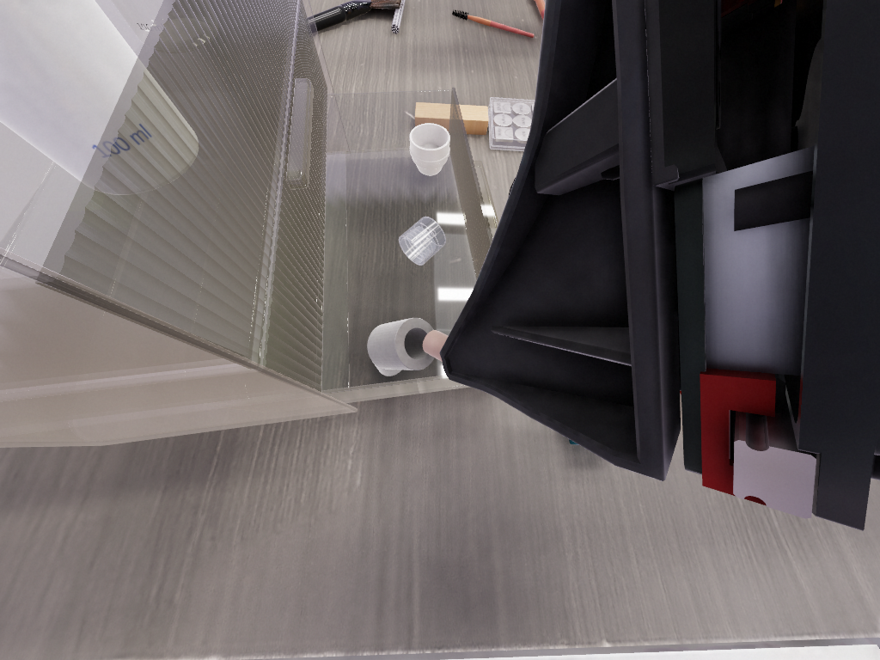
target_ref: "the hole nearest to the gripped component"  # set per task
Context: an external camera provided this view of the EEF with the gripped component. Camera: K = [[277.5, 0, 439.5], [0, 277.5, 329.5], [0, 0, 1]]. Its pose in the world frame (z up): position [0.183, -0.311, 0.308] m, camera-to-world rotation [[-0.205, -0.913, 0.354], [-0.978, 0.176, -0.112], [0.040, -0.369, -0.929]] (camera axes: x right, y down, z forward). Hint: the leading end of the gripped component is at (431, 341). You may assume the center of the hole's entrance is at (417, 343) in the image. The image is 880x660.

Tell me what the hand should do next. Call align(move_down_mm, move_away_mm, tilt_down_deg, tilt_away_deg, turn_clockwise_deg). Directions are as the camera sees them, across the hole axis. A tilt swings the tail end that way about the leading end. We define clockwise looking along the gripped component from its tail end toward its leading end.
align(0.4, 0.8, -25, -6, 0)
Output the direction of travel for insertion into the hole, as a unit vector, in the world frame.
[0.32, 0.57, -0.76]
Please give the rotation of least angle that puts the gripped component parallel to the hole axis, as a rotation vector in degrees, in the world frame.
[-8, 21, 12]
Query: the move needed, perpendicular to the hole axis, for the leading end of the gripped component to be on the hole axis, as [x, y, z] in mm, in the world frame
[-0.3, -0.6, -0.6]
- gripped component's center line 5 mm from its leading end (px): (438, 345)
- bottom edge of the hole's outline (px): (419, 359)
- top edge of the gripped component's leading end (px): (434, 329)
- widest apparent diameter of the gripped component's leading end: 25 px
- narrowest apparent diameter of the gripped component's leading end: 16 px
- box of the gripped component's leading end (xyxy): [422, 330, 440, 353]
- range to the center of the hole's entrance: 14.8 cm
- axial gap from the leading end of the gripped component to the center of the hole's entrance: 13 mm
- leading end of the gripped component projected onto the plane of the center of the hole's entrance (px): (416, 343)
